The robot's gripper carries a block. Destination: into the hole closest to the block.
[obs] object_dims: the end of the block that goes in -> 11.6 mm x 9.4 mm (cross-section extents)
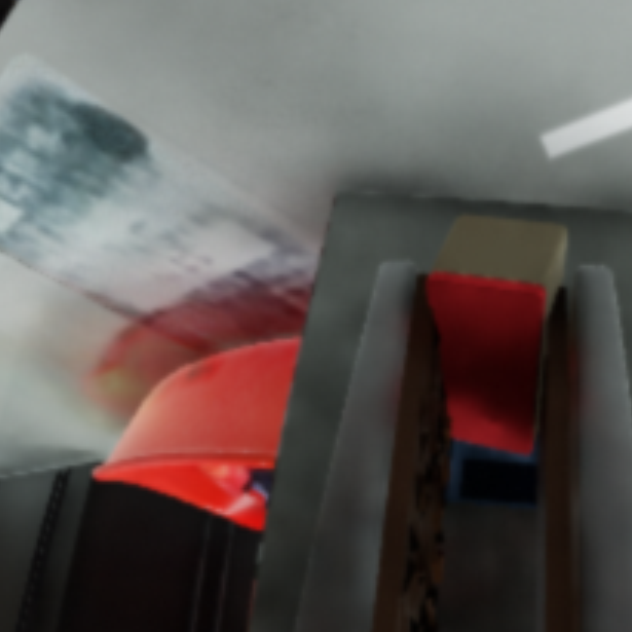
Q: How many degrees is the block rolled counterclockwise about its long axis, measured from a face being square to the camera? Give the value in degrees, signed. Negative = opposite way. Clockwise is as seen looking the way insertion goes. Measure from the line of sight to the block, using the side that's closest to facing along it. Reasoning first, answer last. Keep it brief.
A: Across its leading end, its midline runs from (460, 408) to (539, 429)
Square to the camera, that would run from (457, 420) to (541, 417)
So it's rolled about 19° clockwise
Answer: -19
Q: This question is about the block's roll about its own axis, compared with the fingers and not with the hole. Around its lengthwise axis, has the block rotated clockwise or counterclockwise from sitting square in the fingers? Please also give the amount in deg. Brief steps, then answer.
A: Across its leading end, its midline runs from (460, 408) to (539, 429)
Square in the fingers, that would run from (457, 417) to (541, 420)
So it's rolled about 15° clockwise
Answer: Clockwise, 15°
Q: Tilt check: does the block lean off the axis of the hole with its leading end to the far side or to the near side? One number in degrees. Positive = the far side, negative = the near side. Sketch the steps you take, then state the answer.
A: If it were straight, the block would be seen about 19° from end-on
It's seen about 29° from end-on
Its tail end leans 29 - 19 = 10° to the far side, so its leading end points to the near side
Answer: -10
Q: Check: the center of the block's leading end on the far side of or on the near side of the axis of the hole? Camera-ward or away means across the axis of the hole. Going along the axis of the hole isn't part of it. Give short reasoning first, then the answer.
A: Leading end at (499, 419), hole at (499, 462)
Gap along the axis ≈ 9.1 mm
Pushed straight in, it lands at (500, 439)
Its miss has a component of 22.4 px to the far side
Scale that way ≈ 6.66 px/mm
Offset = 22.4 / 6.66 = 3.4 mm
Answer: Far side
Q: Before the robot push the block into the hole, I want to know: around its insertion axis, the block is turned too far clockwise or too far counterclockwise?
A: Too far clockwise
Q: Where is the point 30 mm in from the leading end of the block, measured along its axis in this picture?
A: (494, 272)
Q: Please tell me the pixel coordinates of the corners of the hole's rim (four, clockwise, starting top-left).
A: (456, 420), (550, 428), (544, 505), (447, 496)
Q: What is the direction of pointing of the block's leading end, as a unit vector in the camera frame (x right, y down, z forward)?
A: [0.01, 0.61, 0.80]
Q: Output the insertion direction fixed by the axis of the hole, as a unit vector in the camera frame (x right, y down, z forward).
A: [0.00, 0.46, 0.89]
